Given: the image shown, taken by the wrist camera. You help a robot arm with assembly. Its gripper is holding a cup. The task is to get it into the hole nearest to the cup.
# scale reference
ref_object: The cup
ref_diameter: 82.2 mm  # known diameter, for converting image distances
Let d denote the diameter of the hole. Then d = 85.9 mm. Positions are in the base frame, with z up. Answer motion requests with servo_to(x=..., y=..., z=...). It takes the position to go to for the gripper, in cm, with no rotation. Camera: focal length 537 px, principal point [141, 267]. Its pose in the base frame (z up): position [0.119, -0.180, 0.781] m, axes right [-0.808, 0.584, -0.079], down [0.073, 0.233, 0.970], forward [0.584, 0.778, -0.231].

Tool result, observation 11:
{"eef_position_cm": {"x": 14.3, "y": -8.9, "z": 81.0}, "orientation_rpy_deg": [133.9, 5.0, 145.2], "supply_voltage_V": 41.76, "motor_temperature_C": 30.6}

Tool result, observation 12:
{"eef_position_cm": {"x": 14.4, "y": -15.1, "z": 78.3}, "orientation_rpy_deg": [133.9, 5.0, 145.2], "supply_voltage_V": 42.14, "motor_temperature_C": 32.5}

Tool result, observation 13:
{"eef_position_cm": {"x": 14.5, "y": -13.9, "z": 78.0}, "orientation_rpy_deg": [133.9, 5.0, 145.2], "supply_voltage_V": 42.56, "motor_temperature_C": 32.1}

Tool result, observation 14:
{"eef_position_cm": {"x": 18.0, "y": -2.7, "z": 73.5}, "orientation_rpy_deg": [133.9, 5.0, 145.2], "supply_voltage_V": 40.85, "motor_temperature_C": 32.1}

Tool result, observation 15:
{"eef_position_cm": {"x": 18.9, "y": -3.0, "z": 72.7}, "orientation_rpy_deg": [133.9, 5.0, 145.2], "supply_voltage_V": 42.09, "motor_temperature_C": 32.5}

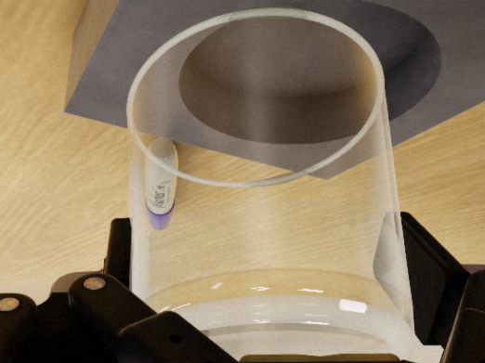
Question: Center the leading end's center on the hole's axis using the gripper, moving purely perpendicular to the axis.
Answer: servo_to(x=17.7, y=-1.4, z=72.7)
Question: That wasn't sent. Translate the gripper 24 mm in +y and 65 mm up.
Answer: servo_to(x=18.9, y=-0.6, z=79.2)
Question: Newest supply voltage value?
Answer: 42.09 V
